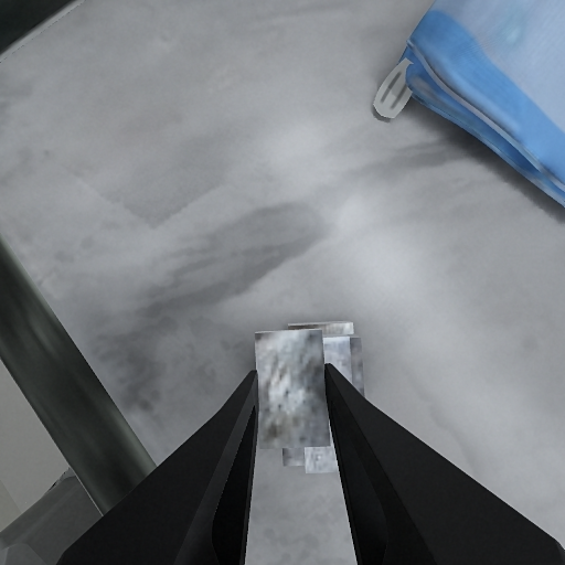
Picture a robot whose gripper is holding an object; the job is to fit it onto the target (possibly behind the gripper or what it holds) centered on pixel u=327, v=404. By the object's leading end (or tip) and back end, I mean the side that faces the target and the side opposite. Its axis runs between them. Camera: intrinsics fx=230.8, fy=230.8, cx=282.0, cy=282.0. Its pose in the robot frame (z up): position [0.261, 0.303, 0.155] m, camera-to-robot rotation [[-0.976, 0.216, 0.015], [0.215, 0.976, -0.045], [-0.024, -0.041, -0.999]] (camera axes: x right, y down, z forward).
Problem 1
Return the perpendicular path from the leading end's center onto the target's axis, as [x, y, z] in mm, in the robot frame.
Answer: [-16.2, 21.8, 0.0]
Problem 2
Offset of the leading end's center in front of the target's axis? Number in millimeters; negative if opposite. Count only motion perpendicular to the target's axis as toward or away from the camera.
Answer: +21.8
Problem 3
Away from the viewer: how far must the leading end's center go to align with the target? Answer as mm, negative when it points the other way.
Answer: +21.8
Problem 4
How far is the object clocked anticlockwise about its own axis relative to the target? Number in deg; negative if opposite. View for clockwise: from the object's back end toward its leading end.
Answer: +0.7
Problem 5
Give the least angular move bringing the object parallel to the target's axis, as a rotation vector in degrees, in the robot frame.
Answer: [-3, 0, 0]
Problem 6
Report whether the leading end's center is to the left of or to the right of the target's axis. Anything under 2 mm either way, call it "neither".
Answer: Left
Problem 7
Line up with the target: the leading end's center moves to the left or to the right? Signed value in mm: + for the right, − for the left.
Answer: +16.1
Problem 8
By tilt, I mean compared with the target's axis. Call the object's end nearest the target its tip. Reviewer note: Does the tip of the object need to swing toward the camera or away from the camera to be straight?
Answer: The tip needs to swing 3.1° toward the camera.
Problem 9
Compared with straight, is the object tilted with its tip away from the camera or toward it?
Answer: It's tilted with its tip away from the camera.
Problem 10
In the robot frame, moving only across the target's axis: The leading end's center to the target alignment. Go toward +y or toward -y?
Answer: +y
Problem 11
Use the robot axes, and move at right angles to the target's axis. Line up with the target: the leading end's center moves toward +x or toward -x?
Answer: -x
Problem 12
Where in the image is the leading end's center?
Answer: (291, 384)
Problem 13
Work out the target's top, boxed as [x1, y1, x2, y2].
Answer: [298, 336, 357, 473]
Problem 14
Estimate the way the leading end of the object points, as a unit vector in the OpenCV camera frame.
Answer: [0.03, 0.09, 1.00]
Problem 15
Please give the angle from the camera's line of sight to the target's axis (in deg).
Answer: 26.7 deg
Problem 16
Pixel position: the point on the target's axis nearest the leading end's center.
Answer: (334, 422)
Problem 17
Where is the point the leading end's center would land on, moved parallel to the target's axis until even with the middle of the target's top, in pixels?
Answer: (291, 371)
